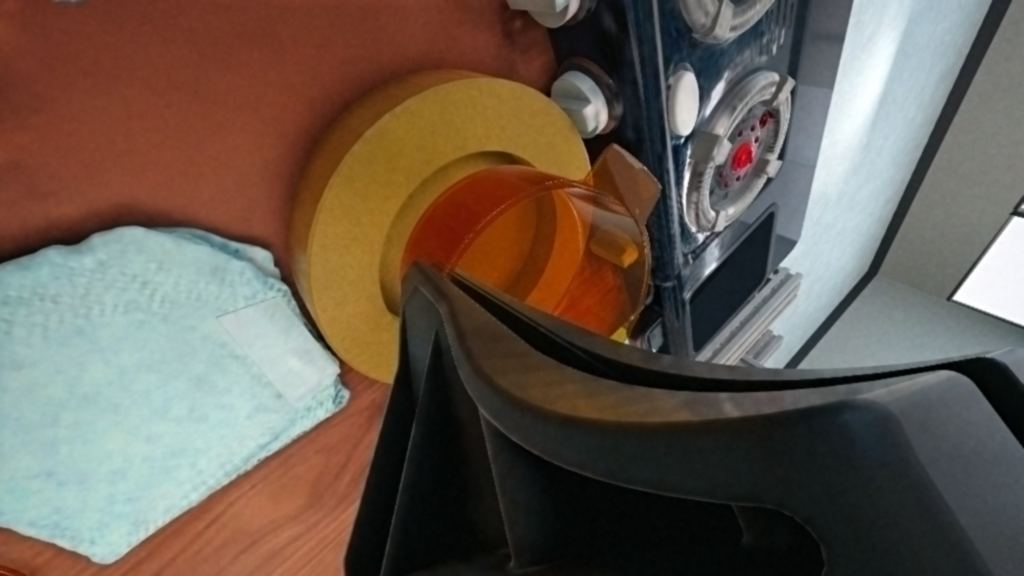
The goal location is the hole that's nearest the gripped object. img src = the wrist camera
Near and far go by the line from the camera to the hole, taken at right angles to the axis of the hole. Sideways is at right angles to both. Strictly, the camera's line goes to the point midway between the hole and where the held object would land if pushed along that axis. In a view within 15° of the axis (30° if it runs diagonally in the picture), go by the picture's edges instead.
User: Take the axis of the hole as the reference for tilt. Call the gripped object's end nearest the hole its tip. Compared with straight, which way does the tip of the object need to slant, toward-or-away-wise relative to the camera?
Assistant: Toward the camera
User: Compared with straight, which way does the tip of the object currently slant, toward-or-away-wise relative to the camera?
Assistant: Away from the camera
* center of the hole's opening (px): (479, 255)
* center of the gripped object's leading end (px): (500, 270)
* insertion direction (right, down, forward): [-0.60, -0.47, 0.65]
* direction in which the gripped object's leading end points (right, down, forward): [-0.50, -0.41, 0.77]
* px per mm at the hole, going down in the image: 2.3
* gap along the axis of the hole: 15.2 mm
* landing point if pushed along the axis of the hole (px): (480, 254)
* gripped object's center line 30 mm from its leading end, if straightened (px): (549, 307)
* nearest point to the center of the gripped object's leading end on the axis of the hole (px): (499, 271)
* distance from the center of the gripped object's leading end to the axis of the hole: 0.7 mm
